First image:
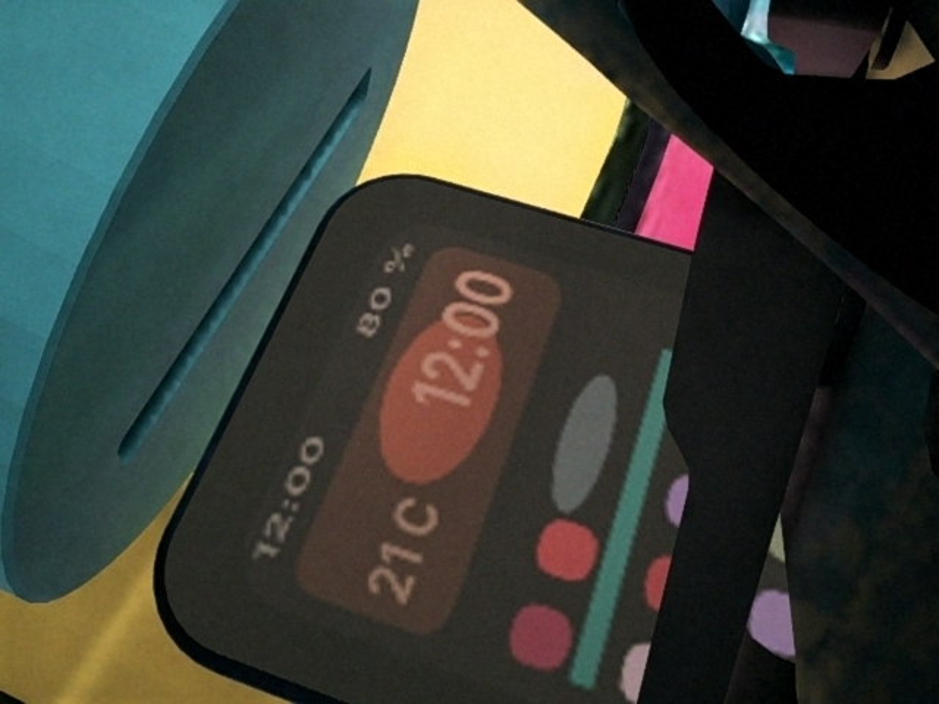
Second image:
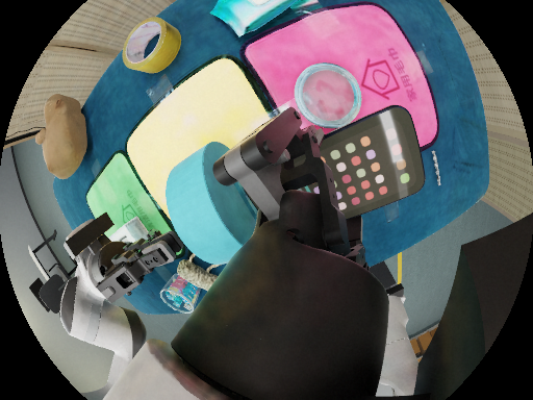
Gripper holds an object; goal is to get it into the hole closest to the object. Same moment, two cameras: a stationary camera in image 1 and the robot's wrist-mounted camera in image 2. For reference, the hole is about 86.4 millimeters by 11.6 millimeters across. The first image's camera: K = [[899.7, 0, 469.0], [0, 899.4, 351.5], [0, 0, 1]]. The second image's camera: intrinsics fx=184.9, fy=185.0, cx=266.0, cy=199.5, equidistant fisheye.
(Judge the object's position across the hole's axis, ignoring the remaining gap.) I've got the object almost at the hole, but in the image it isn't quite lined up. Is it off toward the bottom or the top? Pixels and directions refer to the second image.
bottom
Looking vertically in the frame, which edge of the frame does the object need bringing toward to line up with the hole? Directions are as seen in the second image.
The top edge
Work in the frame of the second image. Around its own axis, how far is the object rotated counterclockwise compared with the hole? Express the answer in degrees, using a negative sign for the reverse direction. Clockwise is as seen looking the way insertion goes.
1
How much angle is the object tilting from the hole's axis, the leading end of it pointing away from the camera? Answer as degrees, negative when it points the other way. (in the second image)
15
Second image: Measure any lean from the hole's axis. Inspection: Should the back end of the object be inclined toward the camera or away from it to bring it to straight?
The back end should be inclined 15° away from the camera.
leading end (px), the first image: (251, 372)
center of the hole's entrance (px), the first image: (259, 248)
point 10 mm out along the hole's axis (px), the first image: (310, 274)
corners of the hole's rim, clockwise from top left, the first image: (373, 61), (366, 99), (125, 468), (115, 449)
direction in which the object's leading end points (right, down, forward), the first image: [-0.95, -0.29, 0.15]
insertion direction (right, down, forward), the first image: [-0.89, -0.46, -0.03]
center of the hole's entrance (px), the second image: (241, 194)
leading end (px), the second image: (260, 211)
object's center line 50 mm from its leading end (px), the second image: (300, 195)
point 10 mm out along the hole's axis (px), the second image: (249, 190)
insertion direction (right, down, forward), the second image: [-0.88, 0.39, 0.26]
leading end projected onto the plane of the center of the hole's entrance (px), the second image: (250, 215)
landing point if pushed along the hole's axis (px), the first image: (182, 336)
